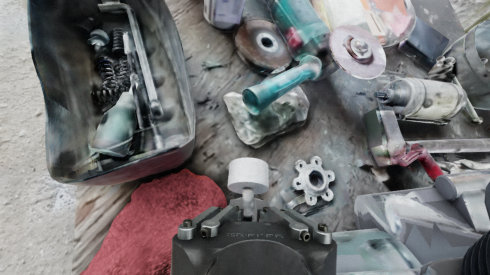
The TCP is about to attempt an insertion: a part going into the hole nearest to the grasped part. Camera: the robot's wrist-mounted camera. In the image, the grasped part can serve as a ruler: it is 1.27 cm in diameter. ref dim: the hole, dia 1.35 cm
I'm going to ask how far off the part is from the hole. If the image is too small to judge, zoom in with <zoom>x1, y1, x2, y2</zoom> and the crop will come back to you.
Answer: <zoom>210, 140, 310, 240</zoom>
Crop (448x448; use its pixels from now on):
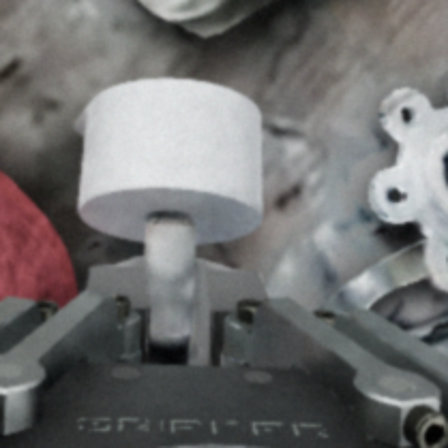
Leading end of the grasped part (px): (171, 218)
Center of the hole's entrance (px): (169, 218)
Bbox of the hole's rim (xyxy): [143, 210, 195, 226]
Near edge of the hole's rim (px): (170, 210)
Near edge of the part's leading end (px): (171, 218)
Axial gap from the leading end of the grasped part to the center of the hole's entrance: 1.5 mm
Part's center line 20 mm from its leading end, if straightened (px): (168, 299)
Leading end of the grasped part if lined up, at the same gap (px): (169, 224)
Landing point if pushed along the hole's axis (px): (171, 213)

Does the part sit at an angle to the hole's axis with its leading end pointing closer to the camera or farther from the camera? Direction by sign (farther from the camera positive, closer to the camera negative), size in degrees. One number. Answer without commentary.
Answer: -17.3

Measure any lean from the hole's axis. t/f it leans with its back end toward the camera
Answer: false

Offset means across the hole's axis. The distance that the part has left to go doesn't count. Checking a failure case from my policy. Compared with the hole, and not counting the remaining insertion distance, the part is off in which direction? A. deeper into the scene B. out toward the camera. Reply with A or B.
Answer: B

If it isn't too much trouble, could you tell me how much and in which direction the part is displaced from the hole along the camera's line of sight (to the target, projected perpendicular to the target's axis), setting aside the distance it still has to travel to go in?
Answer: 4.8 mm toward the camera
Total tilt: 17.3°
